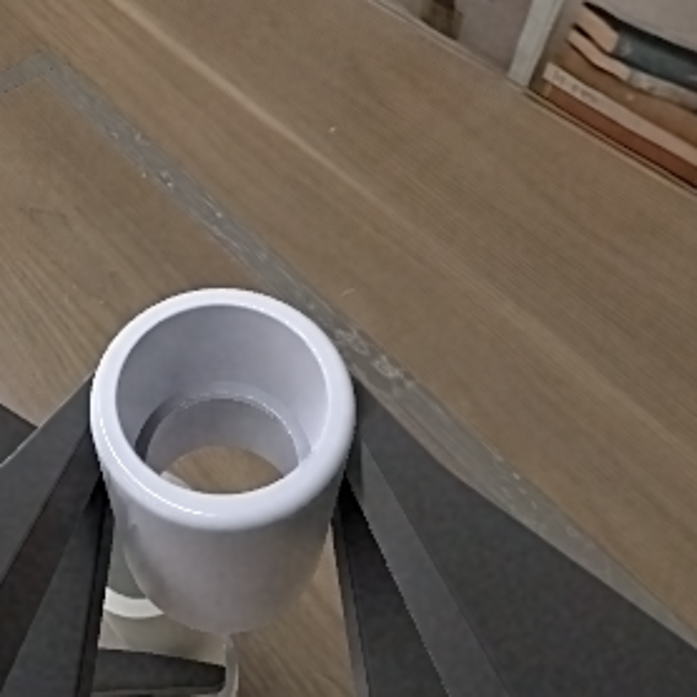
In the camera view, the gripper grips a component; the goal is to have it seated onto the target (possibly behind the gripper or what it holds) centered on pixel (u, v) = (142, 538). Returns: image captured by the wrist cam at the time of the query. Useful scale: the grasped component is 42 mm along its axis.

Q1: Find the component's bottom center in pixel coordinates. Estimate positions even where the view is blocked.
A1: (222, 521)
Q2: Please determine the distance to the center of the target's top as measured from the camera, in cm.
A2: 14.9 cm
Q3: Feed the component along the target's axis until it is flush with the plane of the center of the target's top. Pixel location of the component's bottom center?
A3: (224, 549)
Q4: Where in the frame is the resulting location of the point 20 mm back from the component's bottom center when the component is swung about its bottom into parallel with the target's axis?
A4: (218, 479)
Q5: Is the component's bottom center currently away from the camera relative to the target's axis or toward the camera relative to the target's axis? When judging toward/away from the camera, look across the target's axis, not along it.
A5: toward
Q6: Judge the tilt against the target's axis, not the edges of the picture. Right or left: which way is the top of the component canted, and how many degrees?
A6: Right, 3 degrees
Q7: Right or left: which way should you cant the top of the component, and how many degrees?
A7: Left, 3 degrees
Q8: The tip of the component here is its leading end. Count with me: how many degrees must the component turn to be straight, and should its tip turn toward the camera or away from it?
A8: 4 degrees, away from the camera.
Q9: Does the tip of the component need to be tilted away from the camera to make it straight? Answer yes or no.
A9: yes
